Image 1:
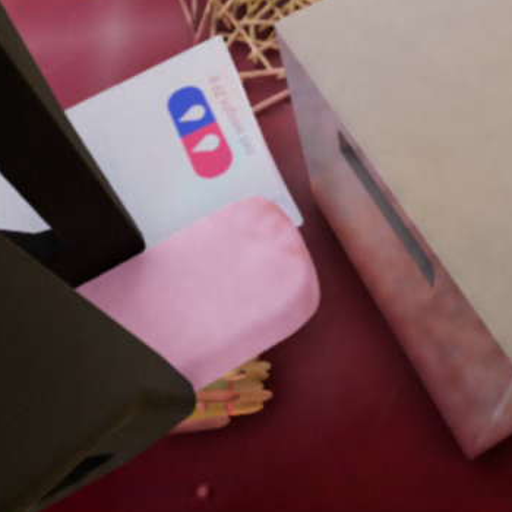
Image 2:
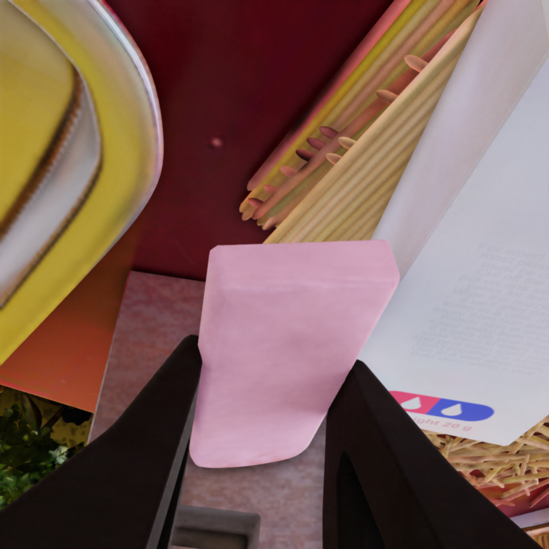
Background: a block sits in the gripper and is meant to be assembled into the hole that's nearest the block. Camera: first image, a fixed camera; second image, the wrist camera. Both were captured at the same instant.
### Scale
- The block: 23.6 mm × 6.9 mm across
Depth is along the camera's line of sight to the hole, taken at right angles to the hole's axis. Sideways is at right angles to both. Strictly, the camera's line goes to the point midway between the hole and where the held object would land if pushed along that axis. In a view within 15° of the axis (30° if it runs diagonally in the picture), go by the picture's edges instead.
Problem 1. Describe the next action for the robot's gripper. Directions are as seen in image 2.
Roll the block 14° clockwise, as seen from its rear end. Move the block 3.3 mm left and 14.1 mm towards the camera. Then guide it straight in.
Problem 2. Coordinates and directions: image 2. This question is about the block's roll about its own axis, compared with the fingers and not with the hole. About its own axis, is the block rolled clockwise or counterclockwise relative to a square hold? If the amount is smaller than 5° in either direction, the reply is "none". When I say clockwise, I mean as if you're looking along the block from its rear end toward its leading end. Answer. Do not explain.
Counterclockwise
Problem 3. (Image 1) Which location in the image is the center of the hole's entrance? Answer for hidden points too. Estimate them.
(381, 202)
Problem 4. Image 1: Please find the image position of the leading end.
(301, 237)
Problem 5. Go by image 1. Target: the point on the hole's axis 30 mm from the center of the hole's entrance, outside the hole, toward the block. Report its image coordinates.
(199, 301)
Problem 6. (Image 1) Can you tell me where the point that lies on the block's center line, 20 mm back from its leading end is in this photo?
(195, 298)
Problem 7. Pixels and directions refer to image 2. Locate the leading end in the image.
(244, 451)
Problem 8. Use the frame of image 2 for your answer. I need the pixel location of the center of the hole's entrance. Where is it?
(200, 527)
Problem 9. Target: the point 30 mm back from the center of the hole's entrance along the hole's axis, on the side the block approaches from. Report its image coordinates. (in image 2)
(212, 487)
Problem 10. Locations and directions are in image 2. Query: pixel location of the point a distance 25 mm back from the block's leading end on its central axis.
(261, 401)
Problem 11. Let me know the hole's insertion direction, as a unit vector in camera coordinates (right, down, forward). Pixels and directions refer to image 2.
[-0.16, 0.54, 0.82]
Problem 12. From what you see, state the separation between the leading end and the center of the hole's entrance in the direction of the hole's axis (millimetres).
11.9
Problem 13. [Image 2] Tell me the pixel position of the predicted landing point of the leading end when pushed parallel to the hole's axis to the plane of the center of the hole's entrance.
(237, 469)
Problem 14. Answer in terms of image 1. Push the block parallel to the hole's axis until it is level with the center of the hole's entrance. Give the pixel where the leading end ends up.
(362, 204)
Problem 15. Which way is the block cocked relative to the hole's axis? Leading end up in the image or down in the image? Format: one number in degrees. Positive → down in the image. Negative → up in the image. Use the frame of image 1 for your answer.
-1
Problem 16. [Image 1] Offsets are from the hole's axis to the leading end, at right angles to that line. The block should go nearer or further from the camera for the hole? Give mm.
Nearer, 14.5 mm.
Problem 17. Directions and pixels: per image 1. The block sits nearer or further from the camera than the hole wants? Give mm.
Further, 14.5 mm.
